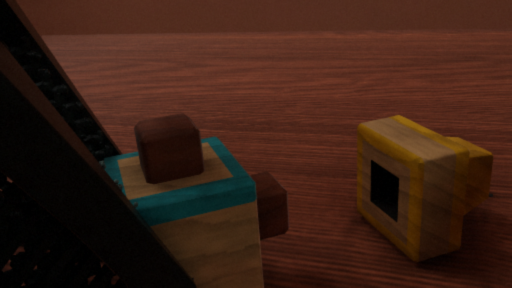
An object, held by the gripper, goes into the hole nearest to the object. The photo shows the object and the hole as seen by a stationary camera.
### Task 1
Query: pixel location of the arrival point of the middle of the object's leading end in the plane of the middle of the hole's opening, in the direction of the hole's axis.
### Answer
(384, 175)

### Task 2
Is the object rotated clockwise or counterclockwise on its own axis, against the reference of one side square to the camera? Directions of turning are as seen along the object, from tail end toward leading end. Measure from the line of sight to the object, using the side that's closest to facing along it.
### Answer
clockwise

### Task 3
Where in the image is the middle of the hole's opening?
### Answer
(383, 190)

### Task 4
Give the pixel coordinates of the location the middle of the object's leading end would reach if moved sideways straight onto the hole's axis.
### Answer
(281, 216)

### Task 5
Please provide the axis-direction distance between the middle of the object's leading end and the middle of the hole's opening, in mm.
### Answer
31.9 mm

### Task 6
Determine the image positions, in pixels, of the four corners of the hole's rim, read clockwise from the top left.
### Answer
(370, 159), (399, 178), (397, 223), (370, 201)

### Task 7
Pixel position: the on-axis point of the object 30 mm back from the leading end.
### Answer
(168, 228)

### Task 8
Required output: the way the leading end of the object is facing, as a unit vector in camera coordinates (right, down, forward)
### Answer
[0.94, -0.19, 0.28]

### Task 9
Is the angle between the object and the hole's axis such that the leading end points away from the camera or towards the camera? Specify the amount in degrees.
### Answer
0°

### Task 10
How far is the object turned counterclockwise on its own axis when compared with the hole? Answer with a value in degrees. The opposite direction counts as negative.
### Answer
0

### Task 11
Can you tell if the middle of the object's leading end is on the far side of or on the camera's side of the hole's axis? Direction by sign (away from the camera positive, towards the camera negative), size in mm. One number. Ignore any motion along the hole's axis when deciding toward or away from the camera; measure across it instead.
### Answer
-2.9

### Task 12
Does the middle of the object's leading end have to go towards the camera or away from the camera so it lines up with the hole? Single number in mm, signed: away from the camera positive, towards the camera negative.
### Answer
2.9

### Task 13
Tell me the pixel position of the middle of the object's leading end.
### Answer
(280, 200)

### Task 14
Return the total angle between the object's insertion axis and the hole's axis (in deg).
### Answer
0°
